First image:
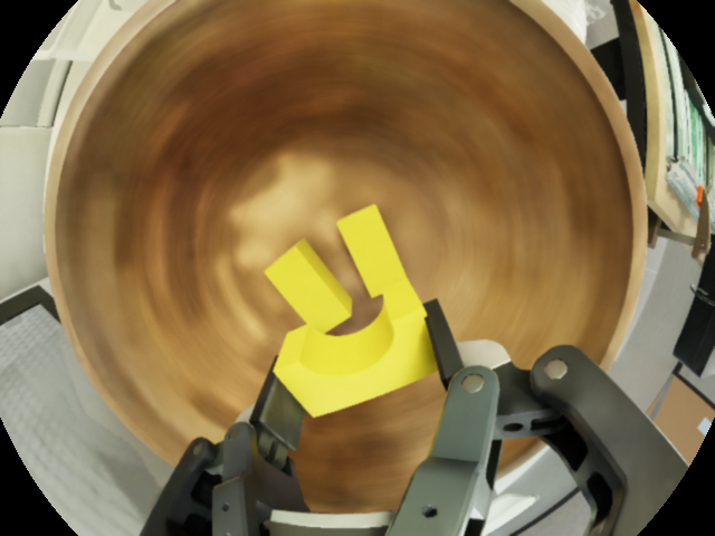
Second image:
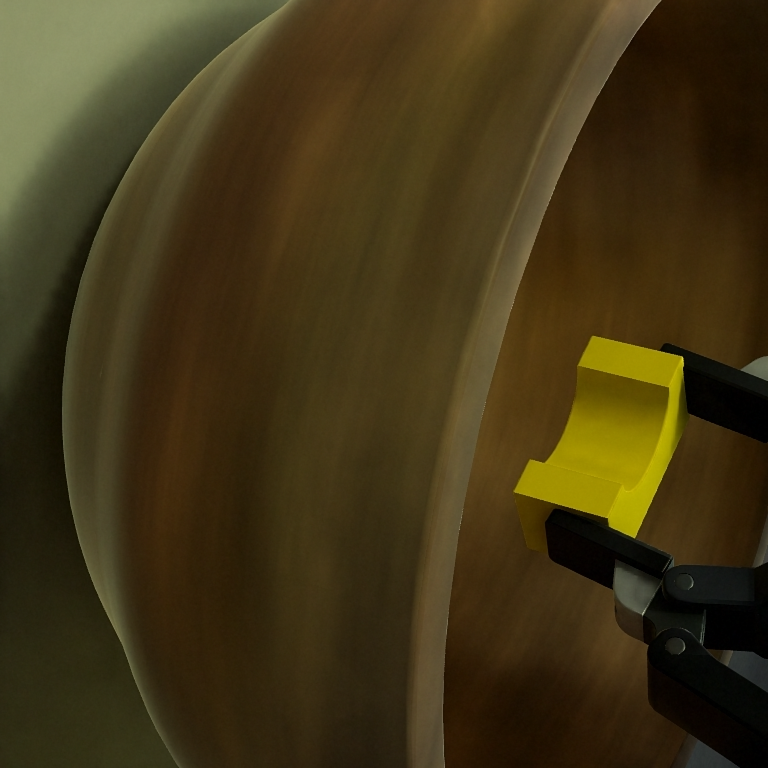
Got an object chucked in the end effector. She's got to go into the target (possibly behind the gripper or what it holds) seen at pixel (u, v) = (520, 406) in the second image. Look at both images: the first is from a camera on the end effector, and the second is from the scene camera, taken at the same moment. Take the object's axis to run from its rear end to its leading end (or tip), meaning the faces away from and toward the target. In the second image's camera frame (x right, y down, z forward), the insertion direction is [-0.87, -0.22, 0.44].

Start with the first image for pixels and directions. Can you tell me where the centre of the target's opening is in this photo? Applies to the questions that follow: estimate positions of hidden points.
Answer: [331, 295]
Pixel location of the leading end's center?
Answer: [359, 332]
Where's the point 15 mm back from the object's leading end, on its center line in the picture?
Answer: [360, 350]
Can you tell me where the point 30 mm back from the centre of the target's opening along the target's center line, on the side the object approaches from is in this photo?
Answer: [324, 327]
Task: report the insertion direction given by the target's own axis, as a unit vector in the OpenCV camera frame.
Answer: [-0.01, -0.29, 0.96]
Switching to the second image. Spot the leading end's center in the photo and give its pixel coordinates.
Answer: [559, 440]
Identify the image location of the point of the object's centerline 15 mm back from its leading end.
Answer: [606, 453]
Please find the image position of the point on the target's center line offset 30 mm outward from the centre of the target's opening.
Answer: [616, 430]
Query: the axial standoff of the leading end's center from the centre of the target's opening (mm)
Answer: 7.2 mm
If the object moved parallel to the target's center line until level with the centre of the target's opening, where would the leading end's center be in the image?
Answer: [537, 435]
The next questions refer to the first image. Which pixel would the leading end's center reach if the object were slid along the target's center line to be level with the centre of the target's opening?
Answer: [358, 324]
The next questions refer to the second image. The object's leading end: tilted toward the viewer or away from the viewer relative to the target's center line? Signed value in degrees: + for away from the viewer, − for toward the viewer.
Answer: -1
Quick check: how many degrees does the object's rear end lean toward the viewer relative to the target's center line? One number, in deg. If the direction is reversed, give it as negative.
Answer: -1
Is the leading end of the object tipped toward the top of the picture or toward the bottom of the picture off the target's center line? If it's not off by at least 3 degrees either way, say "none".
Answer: none
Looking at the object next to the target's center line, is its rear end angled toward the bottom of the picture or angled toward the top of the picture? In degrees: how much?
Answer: 0 degrees
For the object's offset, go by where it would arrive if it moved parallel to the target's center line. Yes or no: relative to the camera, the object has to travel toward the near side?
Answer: Yes
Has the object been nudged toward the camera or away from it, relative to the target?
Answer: Away from it
